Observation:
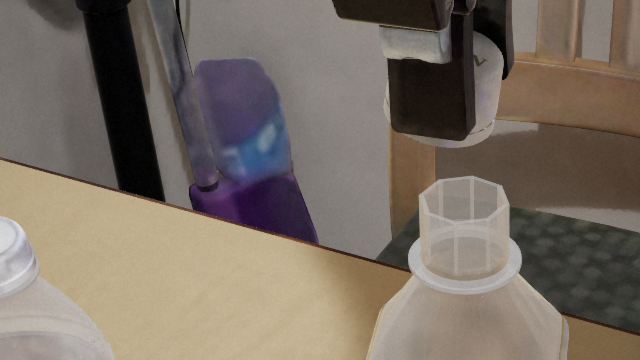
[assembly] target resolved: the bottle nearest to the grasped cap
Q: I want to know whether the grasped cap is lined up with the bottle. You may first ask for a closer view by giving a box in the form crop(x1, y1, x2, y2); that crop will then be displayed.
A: crop(330, 50, 580, 300)
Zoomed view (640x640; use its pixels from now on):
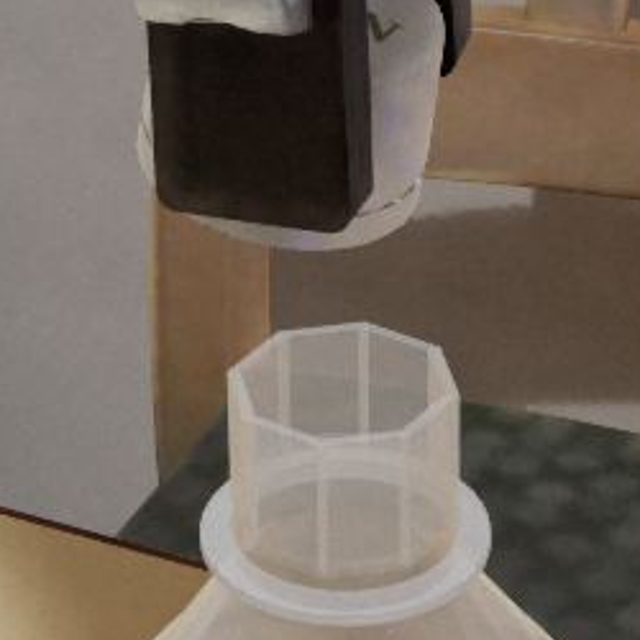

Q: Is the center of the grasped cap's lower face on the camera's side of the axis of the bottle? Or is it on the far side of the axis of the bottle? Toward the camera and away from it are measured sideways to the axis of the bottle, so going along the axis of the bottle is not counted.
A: Far side

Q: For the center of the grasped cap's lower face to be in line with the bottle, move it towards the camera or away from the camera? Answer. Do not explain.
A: Towards

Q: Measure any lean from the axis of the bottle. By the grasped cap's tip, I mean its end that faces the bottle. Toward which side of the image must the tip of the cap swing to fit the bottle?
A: Right

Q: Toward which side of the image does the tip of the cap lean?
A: Left

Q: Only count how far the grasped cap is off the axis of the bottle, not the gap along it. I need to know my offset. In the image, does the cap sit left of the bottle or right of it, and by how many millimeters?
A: Left of it, 6.6 mm

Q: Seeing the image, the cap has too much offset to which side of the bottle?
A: The left

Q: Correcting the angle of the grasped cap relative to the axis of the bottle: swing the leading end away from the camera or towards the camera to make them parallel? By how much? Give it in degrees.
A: Towards, 3 degrees

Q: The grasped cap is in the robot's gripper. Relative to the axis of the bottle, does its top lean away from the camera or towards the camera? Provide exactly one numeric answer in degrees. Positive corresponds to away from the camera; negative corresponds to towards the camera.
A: -3

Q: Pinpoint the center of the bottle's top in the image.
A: (342, 383)

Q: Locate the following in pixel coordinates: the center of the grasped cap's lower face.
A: (277, 166)

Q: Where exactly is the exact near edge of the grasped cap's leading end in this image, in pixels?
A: (276, 247)

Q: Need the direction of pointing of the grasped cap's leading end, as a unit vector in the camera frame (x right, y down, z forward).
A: [-0.13, 0.81, 0.58]

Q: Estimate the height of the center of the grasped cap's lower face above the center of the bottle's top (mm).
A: 26.4 mm

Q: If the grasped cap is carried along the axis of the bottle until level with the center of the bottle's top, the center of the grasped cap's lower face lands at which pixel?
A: (282, 373)
